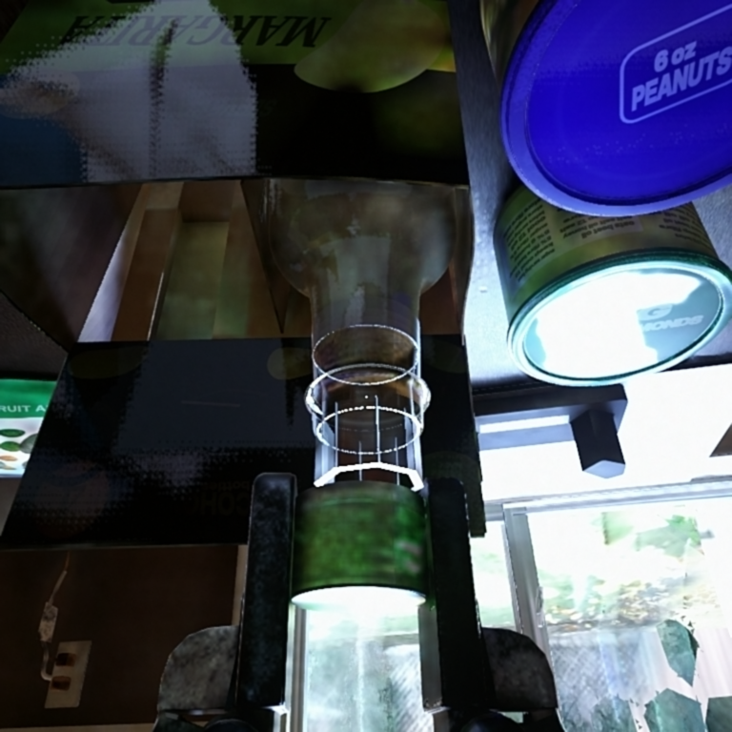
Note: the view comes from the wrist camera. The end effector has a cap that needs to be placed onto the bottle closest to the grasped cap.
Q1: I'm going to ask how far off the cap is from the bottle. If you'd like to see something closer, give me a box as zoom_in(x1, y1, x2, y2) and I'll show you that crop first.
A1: zoom_in(290, 380, 540, 630)
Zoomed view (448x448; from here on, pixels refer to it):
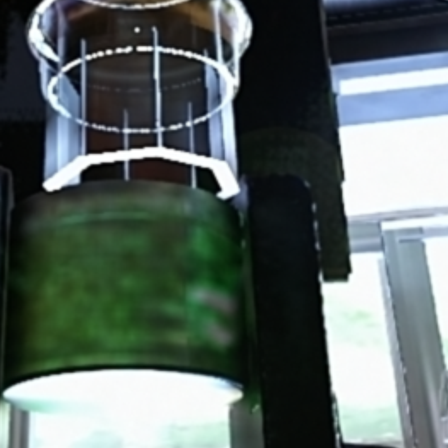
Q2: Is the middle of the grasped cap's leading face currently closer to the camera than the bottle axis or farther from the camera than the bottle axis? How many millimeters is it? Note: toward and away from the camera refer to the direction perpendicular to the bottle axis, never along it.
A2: 5 mm farther
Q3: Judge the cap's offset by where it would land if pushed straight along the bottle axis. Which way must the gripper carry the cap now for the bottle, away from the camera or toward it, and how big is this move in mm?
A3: Toward the camera, 5 mm.
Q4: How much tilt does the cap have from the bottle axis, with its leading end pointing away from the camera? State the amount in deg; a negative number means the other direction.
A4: -0.3
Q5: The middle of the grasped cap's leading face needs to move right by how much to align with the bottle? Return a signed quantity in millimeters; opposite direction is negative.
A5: 2
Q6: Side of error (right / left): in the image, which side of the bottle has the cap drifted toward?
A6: Left
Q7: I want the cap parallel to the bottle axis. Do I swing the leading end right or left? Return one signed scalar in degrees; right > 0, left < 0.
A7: -0.5
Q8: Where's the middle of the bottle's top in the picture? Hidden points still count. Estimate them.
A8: (142, 187)
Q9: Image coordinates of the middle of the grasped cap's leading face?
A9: (122, 223)
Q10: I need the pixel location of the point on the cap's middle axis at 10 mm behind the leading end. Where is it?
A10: (123, 317)
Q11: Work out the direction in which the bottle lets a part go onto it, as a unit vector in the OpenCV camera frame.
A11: [-0.02, -0.84, 0.54]
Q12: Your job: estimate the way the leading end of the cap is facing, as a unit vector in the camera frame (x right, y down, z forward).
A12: [-0.01, -0.84, 0.54]
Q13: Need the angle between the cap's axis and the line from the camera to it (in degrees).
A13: 70.7
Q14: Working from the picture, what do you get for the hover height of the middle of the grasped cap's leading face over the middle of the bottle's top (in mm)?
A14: 2
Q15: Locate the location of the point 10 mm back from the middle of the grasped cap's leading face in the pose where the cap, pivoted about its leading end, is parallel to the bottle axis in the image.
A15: (124, 317)
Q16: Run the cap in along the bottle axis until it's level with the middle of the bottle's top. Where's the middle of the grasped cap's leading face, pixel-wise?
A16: (122, 204)
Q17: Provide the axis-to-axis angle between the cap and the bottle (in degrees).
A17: 0.6
